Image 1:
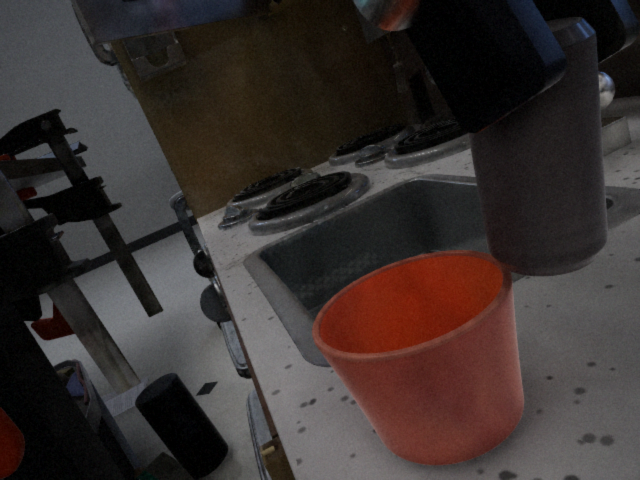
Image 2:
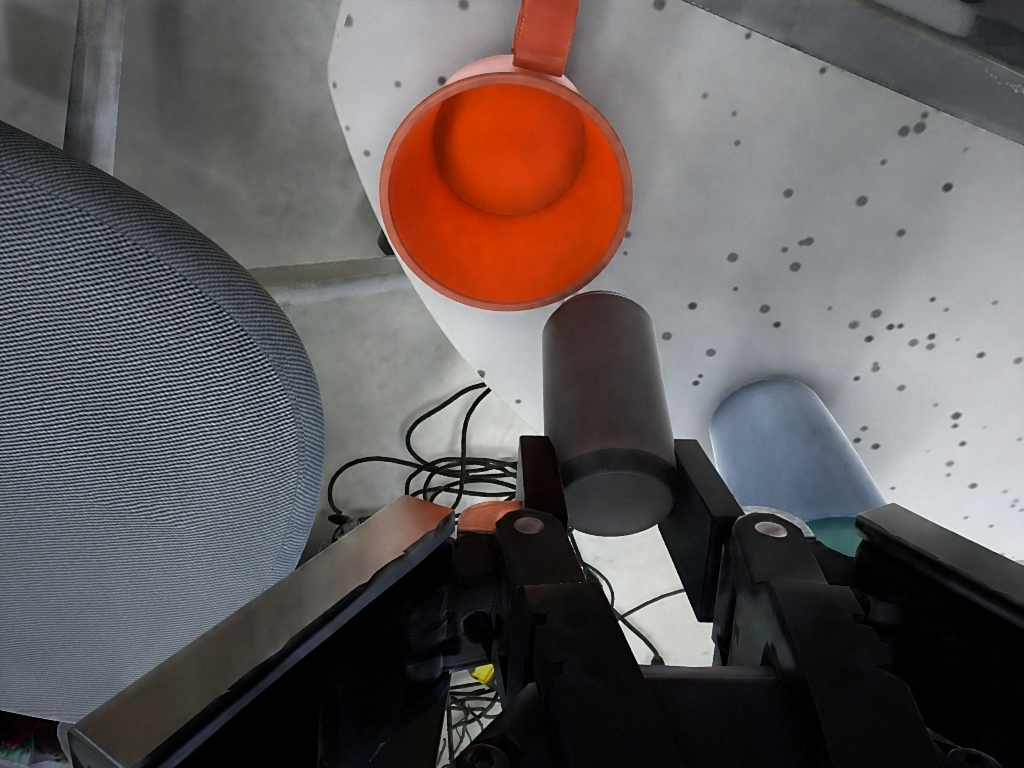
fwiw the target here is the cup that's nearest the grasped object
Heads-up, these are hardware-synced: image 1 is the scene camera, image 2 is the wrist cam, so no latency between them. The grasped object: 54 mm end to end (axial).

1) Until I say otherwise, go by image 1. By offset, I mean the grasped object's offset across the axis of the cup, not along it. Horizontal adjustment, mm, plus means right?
-38.4 mm
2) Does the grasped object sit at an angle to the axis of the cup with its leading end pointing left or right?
Left
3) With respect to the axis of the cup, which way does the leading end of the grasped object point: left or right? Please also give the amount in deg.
Left, 6°
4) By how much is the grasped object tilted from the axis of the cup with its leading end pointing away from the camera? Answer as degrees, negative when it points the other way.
6
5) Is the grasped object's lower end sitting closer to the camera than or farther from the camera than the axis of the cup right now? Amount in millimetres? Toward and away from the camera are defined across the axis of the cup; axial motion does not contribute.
Closer, 4.4 mm
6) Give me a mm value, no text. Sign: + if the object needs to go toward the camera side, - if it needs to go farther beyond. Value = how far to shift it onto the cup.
-4.4
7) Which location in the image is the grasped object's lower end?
(546, 252)
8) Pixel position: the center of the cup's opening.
(405, 296)
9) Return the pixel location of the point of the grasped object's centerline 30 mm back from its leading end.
(533, 139)
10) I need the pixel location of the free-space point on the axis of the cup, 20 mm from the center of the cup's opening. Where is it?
(382, 233)
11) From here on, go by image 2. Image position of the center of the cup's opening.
(505, 204)
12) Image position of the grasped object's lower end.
(597, 327)
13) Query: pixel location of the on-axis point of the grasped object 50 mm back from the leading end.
(612, 489)
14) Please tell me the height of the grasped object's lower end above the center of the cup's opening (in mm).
3.1 mm
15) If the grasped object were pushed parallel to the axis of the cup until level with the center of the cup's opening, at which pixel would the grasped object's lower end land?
(596, 320)
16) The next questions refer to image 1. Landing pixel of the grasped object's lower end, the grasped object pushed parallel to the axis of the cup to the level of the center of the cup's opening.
(549, 263)
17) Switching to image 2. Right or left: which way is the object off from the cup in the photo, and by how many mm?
Right, 20.1 mm
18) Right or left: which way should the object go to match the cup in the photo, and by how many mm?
Left, 20.1 mm
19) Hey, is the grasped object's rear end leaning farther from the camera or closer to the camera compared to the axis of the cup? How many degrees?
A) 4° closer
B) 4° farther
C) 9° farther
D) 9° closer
C
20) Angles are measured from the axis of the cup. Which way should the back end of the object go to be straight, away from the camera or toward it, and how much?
Toward the camera, 9 degrees.
